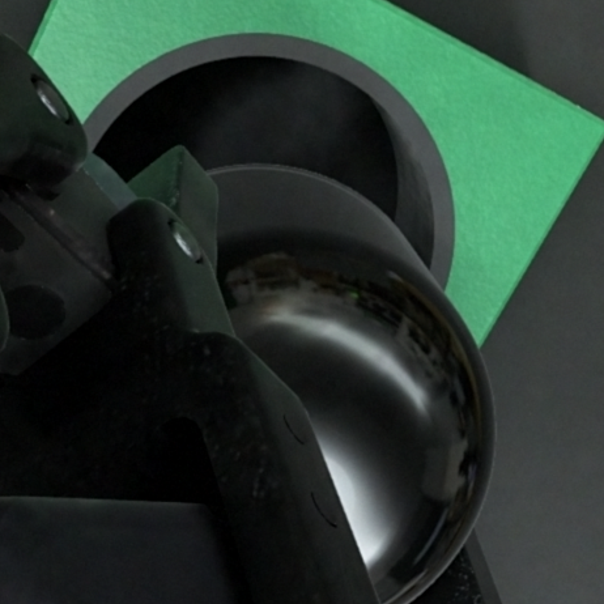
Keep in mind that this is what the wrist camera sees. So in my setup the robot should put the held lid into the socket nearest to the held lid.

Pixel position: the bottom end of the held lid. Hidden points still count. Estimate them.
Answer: x=254, y=346

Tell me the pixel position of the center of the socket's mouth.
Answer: x=254, y=242

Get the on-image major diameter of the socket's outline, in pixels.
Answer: 366

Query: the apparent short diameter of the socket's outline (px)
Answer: 353

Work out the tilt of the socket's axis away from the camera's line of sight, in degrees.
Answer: 16

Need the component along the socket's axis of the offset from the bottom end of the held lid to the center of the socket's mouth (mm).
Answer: 10.0

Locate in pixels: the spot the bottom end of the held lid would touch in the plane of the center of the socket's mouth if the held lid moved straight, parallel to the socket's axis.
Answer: x=248, y=325

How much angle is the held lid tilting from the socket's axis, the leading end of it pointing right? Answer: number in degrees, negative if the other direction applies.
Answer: 0

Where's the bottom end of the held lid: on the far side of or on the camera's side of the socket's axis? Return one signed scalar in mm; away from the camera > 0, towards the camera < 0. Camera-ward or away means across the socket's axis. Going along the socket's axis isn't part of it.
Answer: +12.1

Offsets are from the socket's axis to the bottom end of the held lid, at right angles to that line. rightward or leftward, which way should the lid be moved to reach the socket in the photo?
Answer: rightward
